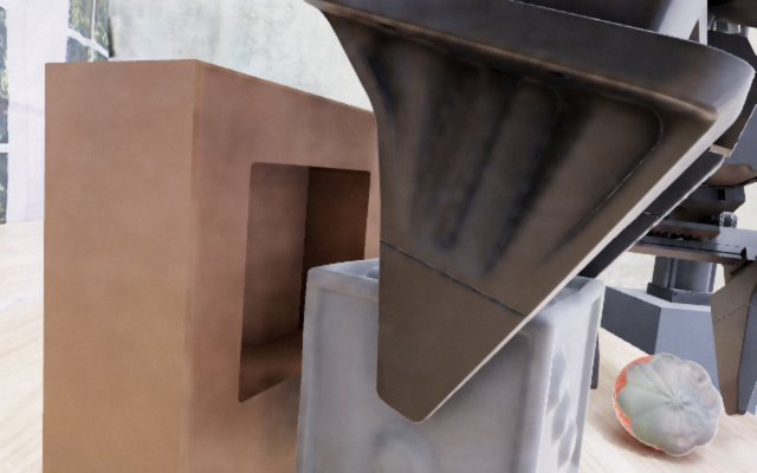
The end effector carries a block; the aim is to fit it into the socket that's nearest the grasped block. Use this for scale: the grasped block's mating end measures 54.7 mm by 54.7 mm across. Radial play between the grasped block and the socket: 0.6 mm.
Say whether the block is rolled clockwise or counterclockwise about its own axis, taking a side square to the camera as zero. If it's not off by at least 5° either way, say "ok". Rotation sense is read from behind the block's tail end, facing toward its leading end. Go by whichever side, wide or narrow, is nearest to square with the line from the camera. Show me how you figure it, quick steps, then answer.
Across its leading end, its midline runs from (354,446) to (370,255)
Square to the camera, that would run from (332,454) to (390,259)
So it's rolled about 23° counterclockwise
Answer: counterclockwise

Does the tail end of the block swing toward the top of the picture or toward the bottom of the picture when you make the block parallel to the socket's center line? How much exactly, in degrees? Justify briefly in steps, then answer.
Leading end at (362,353)
50 mm back along its center line: (546,408)
If it were straight, that would be at (550,402)
The difference has a component of 6.1 px toward the bottom of the picture
At about 4.48 px/mm, that's 6.1 / 4.48 = 1.4 mm
Its tail end leans asin(1.4 / 50) = 2° that way, so its leading end points toward the top of the picture
Answer: up, 2°

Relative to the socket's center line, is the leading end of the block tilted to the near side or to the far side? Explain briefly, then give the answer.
Leading end at (362,353)
50 mm back along its center line: (546,408)
If it were straight, that would be at (550,402)
The difference has a component of 2.4 px to the near side
At about 0.59 px/mm, that's 2.4 / 0.59 = 4.1 mm
Its tail end leans asin(4.1 / 50) = 5° that way, so its leading end points to the far side
Answer: far side

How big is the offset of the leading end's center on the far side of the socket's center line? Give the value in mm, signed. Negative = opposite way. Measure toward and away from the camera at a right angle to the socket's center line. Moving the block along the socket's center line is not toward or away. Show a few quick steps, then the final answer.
Leading end at (362,353), socket at (314,270)
Gap along the axis ≈ 13.6 mm
Pushed straight in, it lands at (321,342)
Its miss has a component of 23.6 px to the far side
Scale that way ≈ 1.88 px/mm
Offset = 23.6 / 1.88 = 12.6 mm
Answer: 12.6

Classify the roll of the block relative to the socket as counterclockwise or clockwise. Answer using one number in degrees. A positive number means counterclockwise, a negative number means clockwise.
0

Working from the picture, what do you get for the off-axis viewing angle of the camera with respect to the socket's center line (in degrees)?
57°

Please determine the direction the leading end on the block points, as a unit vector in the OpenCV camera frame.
[-0.84, -0.14, 0.52]

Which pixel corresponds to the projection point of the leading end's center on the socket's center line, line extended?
(357,278)
